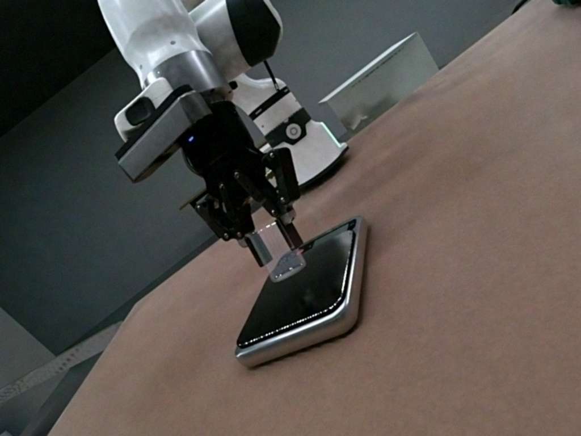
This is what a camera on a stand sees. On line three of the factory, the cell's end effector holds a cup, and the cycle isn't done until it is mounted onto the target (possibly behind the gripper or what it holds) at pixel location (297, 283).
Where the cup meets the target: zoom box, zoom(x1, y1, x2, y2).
zoom(240, 190, 470, 420)
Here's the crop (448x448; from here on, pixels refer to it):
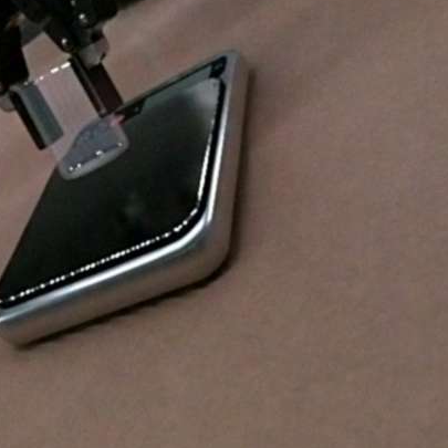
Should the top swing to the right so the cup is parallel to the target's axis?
No
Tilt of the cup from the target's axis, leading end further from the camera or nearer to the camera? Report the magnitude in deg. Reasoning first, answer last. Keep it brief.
If it were straight, the cup would be seen about 69° from end-on
It's seen about 83° from end-on
Its top leans 83 - 69 = 14° further from the camera, so its leading end points nearer to the camera
Answer: Nearer, 14°
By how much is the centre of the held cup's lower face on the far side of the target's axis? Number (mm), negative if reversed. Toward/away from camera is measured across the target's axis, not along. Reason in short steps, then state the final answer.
Leading end at (97, 163), target at (112, 180)
Gap along the axis ≈ 14.0 mm
Pushed straight on, it lands at (111, 180)
Its miss has a component of 0.6 px further from the camera
Scale that way ≈ 0.68 px/mm
Offset = 0.6 / 0.68 = 0.9 mm
Answer: 0.9
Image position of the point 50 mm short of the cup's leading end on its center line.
(58, 87)
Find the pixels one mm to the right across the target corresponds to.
1.7
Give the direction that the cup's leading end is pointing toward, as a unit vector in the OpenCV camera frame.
[0.46, 0.89, -0.02]
